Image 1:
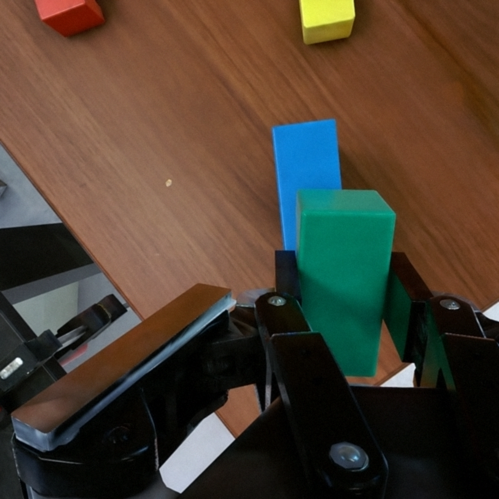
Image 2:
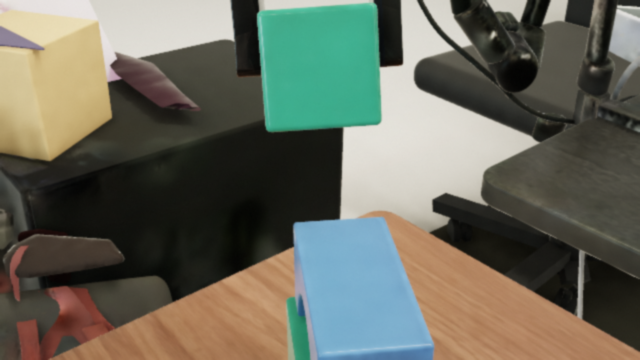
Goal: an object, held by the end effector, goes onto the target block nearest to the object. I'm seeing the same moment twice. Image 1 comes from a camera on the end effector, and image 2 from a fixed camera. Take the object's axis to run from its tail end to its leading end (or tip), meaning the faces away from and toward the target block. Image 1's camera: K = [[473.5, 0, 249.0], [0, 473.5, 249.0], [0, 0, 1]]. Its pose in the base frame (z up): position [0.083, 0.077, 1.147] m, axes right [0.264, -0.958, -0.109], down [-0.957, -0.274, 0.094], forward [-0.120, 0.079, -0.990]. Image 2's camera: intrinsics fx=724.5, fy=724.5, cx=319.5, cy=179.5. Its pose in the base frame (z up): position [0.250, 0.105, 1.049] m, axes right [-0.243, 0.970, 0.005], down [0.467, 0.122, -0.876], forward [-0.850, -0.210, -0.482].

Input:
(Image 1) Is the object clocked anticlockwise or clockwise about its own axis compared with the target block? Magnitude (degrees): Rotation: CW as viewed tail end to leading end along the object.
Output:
clockwise, 8 degrees
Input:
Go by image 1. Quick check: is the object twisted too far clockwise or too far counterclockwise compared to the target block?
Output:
clockwise
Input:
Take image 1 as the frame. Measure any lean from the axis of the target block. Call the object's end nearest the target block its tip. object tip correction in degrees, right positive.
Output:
4
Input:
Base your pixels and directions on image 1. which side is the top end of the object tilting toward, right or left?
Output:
right
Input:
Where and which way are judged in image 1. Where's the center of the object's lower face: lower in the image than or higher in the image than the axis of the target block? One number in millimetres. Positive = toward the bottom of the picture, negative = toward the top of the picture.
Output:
29.8
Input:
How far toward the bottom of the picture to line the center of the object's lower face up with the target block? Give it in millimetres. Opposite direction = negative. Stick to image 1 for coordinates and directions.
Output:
-29.8
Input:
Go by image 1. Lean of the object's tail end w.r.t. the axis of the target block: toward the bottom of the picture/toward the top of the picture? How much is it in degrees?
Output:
down, 16 degrees
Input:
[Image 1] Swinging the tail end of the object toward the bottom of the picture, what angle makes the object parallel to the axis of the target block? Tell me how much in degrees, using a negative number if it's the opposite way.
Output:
-16
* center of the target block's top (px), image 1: (309, 189)
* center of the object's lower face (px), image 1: (330, 265)
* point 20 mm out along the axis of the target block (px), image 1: (310, 188)
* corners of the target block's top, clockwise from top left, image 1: (270, 125), (336, 117), (348, 252), (283, 258)
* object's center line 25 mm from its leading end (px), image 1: (340, 294)
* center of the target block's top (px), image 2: (355, 275)
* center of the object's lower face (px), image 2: (325, 112)
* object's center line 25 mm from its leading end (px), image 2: (319, 23)
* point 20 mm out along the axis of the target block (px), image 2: (357, 213)
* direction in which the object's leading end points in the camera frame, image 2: [0.07, 0.97, 0.23]
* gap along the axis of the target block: 35.7 mm
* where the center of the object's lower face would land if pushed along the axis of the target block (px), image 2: (324, 218)
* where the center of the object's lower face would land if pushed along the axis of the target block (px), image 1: (326, 255)
